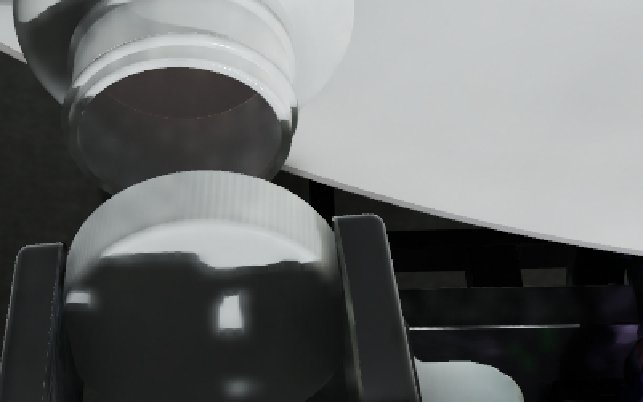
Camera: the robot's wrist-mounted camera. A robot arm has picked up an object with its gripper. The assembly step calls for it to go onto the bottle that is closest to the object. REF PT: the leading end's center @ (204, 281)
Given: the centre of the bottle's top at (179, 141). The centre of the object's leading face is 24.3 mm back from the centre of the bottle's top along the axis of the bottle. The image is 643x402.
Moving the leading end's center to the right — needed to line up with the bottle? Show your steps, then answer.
Leading end at (204, 281), bottle at (179, 141)
Gap along the axis ≈ 24.3 mm
Pushed straight on, it lands at (205, 155)
Its miss has a component of 26.6 px to the right
Scale that way ≈ 6.44 px/mm
Offset = 26.6 / 6.44 = 4.1 mm
Final answer: No
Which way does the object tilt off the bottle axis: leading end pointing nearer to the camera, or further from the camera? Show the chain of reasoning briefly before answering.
If it were straight, the object would be seen about 54° from end-on
It's seen about 42° from end-on
Its tail end leans 54 - 42 = 12° nearer to the camera, so its leading end points further from the camera
Final answer: Further
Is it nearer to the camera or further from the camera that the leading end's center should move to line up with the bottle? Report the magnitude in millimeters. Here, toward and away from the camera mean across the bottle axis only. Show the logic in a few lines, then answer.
Leading end at (204, 281), bottle at (179, 141)
Gap along the axis ≈ 24.3 mm
Pushed straight on, it lands at (205, 155)
Its miss has a component of 13.5 px further from the camera
Scale that way ≈ 4.32 px/mm
Offset = 13.5 / 4.32 = 3.1 mm
Final answer: Nearer, 3.1 mm
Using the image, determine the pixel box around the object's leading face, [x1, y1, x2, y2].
[65, 169, 345, 377]
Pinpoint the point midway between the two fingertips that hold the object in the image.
(204, 272)
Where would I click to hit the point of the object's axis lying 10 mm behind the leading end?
(204, 329)
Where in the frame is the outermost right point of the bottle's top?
(293, 143)
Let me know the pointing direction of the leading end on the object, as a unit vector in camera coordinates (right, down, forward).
[0.04, -0.64, 0.76]
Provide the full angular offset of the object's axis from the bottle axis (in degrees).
12 degrees
